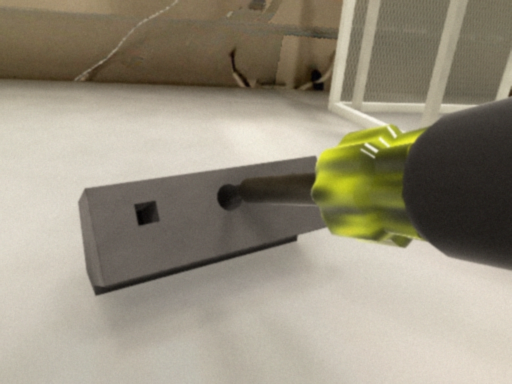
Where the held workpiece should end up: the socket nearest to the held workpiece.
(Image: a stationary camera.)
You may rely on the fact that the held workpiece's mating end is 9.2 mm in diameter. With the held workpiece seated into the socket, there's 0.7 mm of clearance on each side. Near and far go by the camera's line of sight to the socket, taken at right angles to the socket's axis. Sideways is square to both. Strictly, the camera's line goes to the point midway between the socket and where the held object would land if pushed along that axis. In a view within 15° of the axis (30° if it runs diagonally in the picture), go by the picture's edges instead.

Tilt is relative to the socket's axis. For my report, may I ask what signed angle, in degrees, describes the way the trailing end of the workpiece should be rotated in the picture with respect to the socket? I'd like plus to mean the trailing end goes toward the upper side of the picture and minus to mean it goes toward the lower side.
+10°
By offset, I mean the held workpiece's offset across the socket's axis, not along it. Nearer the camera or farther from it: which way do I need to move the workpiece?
Nearer the camera.
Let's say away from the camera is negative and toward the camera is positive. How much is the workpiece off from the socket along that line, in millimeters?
-1.1 mm
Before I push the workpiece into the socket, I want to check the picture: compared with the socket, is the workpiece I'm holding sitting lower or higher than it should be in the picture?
higher
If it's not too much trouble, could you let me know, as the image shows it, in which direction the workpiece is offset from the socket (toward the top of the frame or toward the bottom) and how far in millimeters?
Toward the top of the frame, 2.0 mm
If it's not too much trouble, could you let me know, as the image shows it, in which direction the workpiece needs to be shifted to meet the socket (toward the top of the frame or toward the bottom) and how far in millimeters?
Toward the bottom of the frame, 2.0 mm
